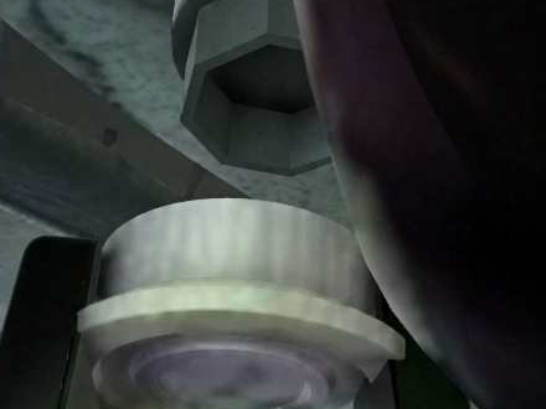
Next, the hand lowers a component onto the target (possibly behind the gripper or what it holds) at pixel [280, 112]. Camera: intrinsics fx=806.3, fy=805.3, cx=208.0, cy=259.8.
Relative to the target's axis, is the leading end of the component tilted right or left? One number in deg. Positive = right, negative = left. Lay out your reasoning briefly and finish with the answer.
Leading end at (237, 274)
10 mm back along its center line: (233, 363)
If it were straight, that would be at (233, 362)
The difference has a component of 0.2 px left
At about 10.34 px/mm, that's 0.2 / 10.34 = 0.0 mm
Its tail end leans asin(0.0 / 10) = 0° that way
Answer: 0
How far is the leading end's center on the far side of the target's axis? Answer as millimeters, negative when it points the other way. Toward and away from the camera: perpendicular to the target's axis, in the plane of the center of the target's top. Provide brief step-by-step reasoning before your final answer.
Leading end at (237, 274), target at (280, 112)
Gap along the axis ≈ 21.0 mm
Pushed straight on, it lands at (245, 122)
Its miss has a component of 10.2 px farther from the camera
Scale that way ≈ 5.92 px/mm
Offset = 10.2 / 5.92 = 1.7 mm
Answer: +1.7
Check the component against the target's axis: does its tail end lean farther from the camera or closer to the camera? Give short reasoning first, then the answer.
If it were straight, the component would be seen about 58° from end-on
It's seen about 60° from end-on
Its tail end leans 60 - 58 = 2° farther from the camera, so its leading end points closer to the camera
Answer: Farther
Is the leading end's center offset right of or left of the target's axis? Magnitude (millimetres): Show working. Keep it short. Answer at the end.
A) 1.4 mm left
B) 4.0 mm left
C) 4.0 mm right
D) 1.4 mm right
Leading end at (237, 274), target at (280, 112)
Gap along the axis ≈ 21.0 mm
Pushed straight on, it lands at (245, 122)
Its miss has a component of 34.6 px left
Scale that way ≈ 8.62 px/mm
Offset = 34.6 / 8.62 = 4.0 mm
Answer: B
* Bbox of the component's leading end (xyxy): [100, 193, 378, 334]
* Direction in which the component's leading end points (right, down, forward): [0.06, -0.86, 0.51]
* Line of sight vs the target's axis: 47 degrees
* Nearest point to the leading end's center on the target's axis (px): (277, 266)
